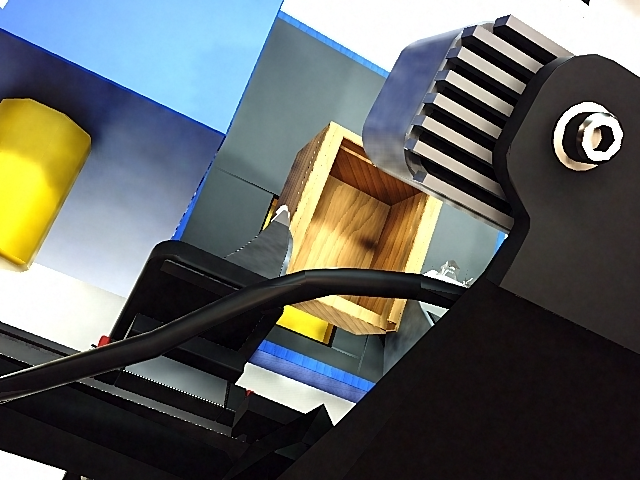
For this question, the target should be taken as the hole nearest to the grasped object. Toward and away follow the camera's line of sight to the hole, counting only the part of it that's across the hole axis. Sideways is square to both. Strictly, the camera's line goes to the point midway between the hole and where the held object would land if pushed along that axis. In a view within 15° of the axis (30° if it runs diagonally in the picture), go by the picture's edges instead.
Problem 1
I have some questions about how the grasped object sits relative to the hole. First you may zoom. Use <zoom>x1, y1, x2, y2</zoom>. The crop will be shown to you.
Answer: <zoom>160, 80, 510, 430</zoom>
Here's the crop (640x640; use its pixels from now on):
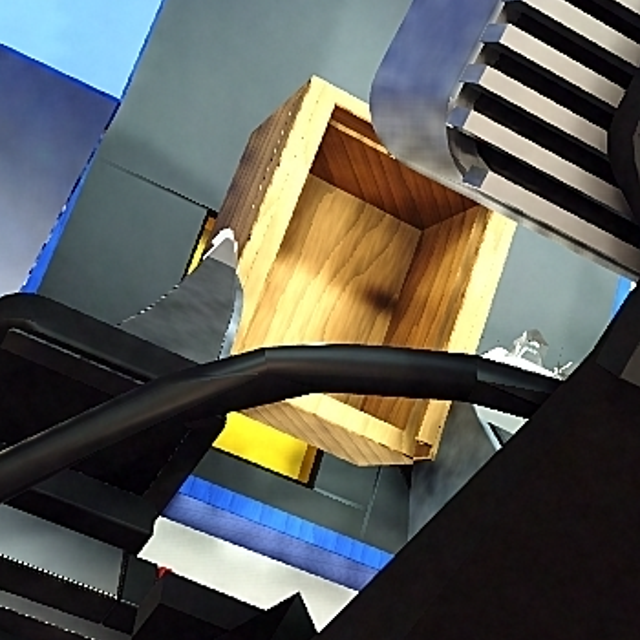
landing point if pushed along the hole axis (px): [209, 353]
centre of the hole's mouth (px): [260, 347]
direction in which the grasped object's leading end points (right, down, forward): [-0.36, 0.16, 0.92]

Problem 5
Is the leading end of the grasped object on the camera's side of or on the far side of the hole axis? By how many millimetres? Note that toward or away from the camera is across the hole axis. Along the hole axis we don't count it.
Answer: camera's side, 12.9 mm

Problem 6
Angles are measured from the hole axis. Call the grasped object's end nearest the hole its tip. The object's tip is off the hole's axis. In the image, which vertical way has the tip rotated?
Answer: Up
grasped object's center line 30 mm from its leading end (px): [367, 271]
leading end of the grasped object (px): [304, 297]

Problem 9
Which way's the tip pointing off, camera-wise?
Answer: Away from the camera.

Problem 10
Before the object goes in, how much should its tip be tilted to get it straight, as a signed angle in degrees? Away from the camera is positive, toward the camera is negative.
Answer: -4.2°
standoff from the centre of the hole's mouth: 59.5 mm

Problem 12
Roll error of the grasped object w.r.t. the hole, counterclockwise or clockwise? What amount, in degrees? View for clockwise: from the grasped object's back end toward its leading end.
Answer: clockwise, 1.0°
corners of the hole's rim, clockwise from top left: [209, 209], [372, 286], [312, 488], [132, 415]
